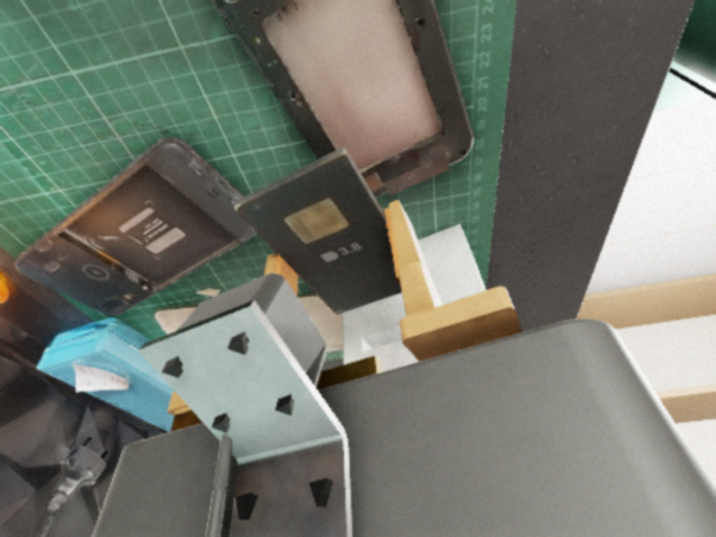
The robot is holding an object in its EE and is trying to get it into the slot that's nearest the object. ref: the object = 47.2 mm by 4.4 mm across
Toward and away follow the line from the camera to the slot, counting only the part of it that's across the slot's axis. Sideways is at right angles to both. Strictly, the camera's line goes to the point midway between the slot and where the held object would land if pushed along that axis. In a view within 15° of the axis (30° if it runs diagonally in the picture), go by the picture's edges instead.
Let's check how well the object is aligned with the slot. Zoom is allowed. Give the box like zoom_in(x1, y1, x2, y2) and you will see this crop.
zoom_in(290, 90, 560, 360)
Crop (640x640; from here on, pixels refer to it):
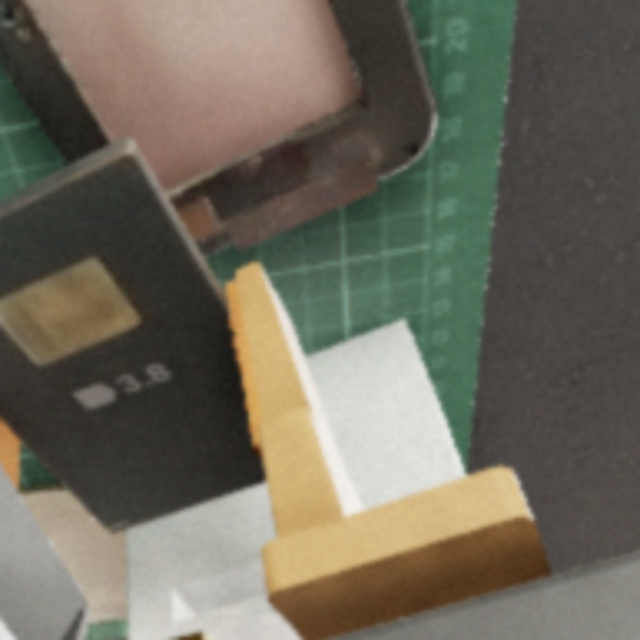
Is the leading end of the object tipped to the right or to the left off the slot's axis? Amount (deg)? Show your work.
Leading end at [210, 494]
50 mm back along its center line: [83, 330]
If it were straight, that would be at [85, 329]
The difference has a component of 2.1 px to the left
At about 6.02 px/mm, that's 2.1 / 6.02 = 0.3 mm
Its tail end leans asin(0.3 / 50) = 0° that way
Final answer: 0°
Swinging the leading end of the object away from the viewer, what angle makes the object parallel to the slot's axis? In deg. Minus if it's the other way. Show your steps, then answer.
Leading end at [210, 494]
50 mm back along its center line: [83, 330]
If it were straight, that would be at [85, 329]
The difference has a component of 1.1 px away from the viewer
At about 3.34 px/mm, that's 1.1 / 3.34 = 0.3 mm
Its tail end leans asin(0.3 / 50) = 0° that way
Final answer: 0
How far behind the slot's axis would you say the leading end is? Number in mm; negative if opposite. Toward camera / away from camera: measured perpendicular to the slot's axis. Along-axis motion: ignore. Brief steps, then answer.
Leading end at [210, 494], slot at [275, 573]
Gap along the axis ≈ 30.8 mm
Pushed straight in, it lands at [267, 568]
Its miss has a component of 8.9 px away from the viewer
Scale that way ≈ 3.62 px/mm
Offset = 8.9 / 3.62 = 2.5 mm
Final answer: 2.5
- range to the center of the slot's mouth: 20.1 cm
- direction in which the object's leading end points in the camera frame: [0.46, 0.60, 0.66]
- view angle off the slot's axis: 37°
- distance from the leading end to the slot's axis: 2.6 mm
